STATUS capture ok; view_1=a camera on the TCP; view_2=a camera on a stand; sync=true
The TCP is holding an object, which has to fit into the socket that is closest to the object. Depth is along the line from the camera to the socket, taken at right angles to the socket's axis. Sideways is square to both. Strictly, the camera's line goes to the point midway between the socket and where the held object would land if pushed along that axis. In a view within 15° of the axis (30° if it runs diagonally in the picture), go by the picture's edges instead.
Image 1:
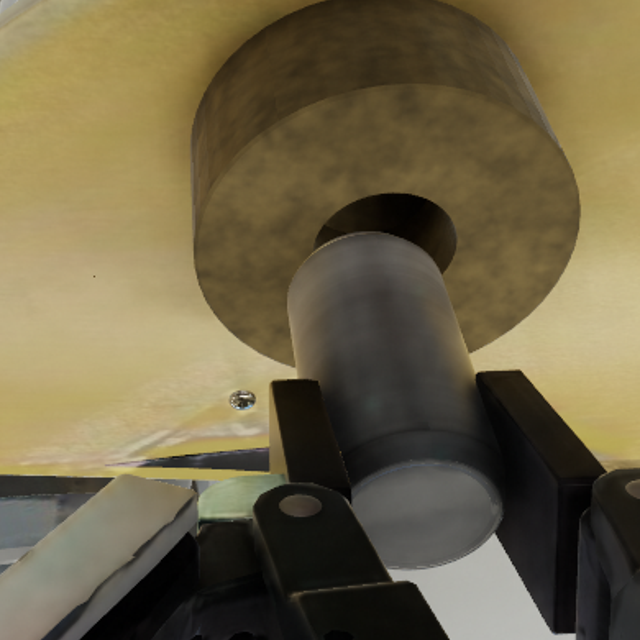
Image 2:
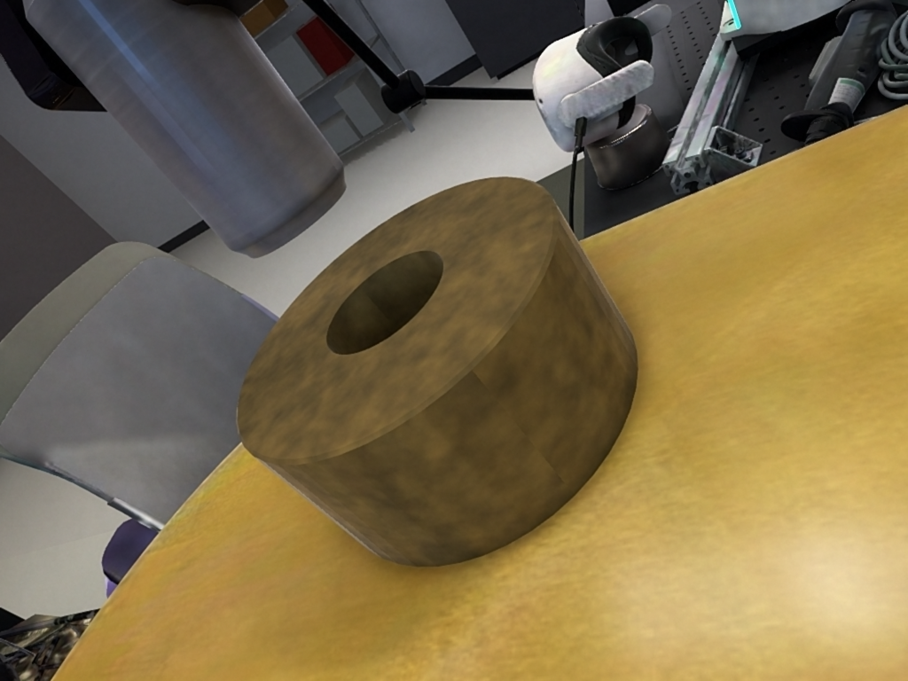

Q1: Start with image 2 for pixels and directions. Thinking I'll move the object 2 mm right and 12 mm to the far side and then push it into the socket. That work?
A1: No. That move goes the wrong way. Swing the object's back end 3° left and 4° to the near side, pivoting on its leading end. Move the object 2 mm right and 12 mm to the near side. Then push it straight in.
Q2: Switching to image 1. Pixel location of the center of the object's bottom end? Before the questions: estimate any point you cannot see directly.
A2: [361, 284]
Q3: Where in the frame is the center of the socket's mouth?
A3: [384, 249]
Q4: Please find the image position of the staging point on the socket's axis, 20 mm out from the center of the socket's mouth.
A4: [401, 319]
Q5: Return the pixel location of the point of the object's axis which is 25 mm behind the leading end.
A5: [384, 378]
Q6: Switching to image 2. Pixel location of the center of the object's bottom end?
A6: [298, 220]
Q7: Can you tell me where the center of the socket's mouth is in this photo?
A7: [383, 300]
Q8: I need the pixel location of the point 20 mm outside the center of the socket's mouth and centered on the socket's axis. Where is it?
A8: [318, 224]
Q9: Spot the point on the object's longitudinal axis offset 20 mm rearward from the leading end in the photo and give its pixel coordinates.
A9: [229, 133]
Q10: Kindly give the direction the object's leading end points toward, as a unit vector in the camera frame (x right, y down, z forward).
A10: [0.53, 0.72, 0.45]
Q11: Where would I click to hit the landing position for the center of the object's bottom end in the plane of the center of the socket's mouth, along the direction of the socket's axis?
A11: [359, 290]
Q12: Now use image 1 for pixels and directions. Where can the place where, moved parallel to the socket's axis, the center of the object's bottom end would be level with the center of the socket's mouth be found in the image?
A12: [347, 216]
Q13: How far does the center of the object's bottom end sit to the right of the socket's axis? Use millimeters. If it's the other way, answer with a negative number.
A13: -6
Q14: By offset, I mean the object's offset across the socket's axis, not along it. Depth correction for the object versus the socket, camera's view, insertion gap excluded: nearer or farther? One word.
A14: farther
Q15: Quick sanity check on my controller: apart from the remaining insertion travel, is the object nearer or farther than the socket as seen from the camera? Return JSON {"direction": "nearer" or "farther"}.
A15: {"direction": "nearer"}
